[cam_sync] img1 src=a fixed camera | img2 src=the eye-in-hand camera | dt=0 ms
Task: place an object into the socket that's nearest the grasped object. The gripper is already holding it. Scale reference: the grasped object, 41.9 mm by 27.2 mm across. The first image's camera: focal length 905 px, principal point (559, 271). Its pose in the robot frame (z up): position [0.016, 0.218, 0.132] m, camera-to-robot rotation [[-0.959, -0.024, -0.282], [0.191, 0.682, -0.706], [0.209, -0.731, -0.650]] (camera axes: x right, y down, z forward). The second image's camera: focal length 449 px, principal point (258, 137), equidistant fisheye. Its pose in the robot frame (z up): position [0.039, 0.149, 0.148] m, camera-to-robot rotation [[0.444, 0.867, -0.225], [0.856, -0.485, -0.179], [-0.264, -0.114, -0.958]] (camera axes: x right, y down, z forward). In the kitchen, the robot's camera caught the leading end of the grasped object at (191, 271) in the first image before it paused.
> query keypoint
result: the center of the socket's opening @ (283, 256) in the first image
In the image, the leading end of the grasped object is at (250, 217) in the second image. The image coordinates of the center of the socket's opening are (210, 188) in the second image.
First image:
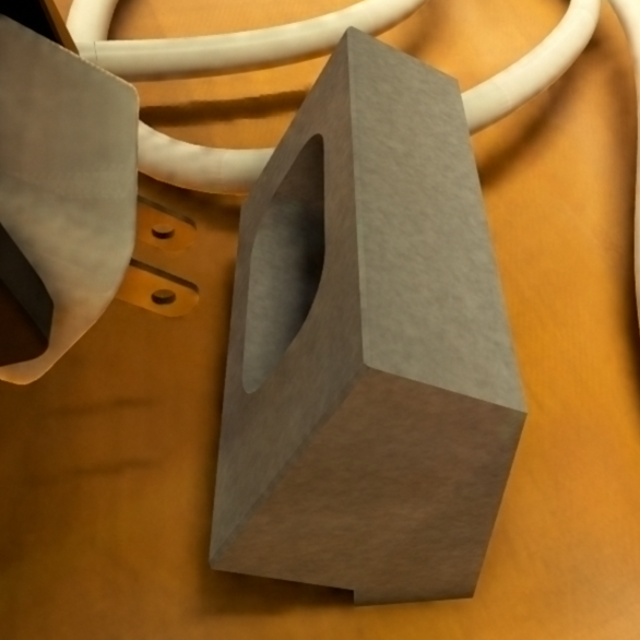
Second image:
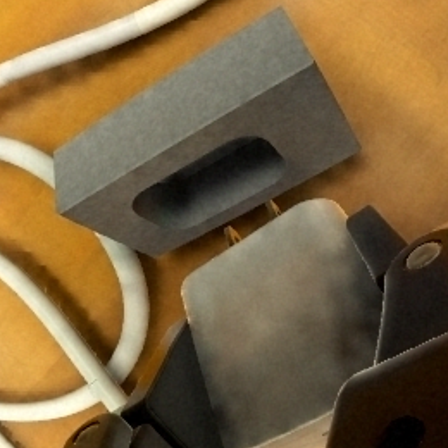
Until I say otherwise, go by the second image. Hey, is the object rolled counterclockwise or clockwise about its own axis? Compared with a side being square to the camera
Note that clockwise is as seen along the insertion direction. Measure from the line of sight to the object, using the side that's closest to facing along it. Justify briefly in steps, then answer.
Across its leading end, its midline runs from (228, 231) to (273, 202)
Square to the camera, that would run from (225, 227) to (276, 206)
So it's rolled about 16° counterclockwise
Final answer: Counterclockwise

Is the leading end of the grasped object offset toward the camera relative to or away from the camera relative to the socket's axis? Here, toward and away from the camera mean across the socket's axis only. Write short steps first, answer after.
The second image: leading end at (250, 217), socket at (210, 188)
The first image: leading end at (191, 271), socket at (283, 256)
Let g be the gap along the axis, d the offset away from the second image's camera, and s the offset to the right in the second image
s ≈ 7.9 mm
In the second image it looks 10.1 mm out along the axis: 0.85 g + 0.53 d - 0.02 s = 10.1
In the first image it looks 6.3 mm across the axis (down is positive): 0.5 d + 0.87 s = 6.3
Solving: g = 12.8 mm, d = -1.1 mm
Final answer: Toward

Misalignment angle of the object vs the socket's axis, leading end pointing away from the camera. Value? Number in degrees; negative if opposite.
14

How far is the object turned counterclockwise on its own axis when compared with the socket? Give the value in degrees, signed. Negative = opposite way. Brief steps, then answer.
Across its leading end, its midline runs from (228, 231) to (273, 202)
Matched to the socket, that would run from (228, 231) to (273, 202)
So it's rolled about 0°
Final answer: 0

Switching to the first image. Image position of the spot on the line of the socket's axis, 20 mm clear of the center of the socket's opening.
(151, 210)

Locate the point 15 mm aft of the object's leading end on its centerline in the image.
(88, 229)

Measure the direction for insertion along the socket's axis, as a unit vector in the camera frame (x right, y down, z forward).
[0.79, 0.32, 0.52]

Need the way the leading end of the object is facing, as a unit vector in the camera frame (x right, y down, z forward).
[0.62, 0.37, 0.70]

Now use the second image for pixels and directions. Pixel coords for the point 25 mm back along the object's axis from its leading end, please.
(283, 294)

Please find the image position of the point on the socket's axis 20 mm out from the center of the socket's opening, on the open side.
(229, 252)

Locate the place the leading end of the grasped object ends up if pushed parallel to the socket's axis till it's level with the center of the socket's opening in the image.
(237, 177)

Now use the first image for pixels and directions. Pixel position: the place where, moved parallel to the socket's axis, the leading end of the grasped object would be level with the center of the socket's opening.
(277, 298)

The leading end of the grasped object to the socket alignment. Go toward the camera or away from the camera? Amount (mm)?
4.8 mm away

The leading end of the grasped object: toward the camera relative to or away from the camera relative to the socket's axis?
Toward

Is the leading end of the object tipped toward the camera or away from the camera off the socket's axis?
Away
